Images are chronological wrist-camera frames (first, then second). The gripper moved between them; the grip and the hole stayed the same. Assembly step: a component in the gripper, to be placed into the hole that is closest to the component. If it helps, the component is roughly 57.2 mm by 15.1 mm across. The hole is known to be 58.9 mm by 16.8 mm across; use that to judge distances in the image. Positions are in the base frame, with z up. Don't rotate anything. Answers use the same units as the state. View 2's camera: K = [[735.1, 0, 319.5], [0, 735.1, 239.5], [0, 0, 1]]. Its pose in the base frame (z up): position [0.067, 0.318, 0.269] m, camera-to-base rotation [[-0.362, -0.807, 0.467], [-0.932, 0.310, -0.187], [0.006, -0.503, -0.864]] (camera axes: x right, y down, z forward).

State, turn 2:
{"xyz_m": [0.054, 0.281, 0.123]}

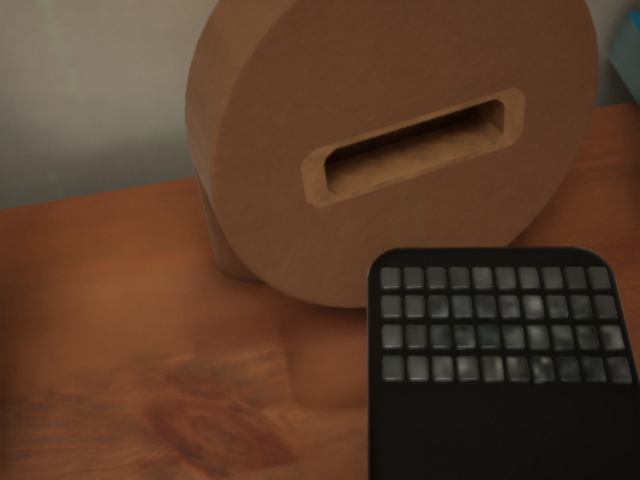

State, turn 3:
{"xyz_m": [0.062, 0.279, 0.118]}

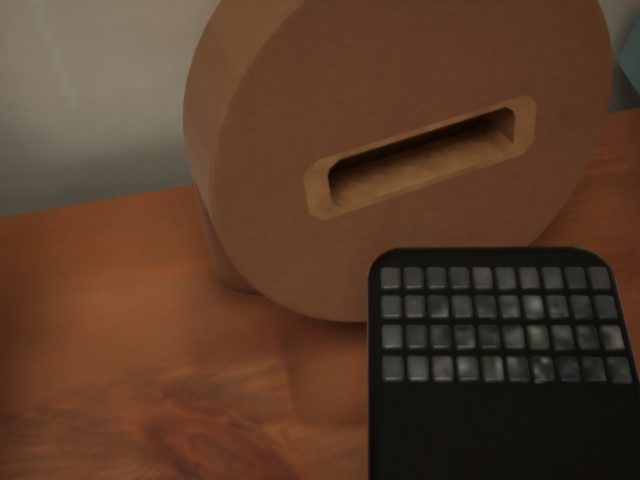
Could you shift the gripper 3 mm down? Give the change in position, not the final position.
[0.000, 0.000, -0.003]
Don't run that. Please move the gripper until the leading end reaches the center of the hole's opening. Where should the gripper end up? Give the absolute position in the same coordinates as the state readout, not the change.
[0.103, 0.273, 0.104]
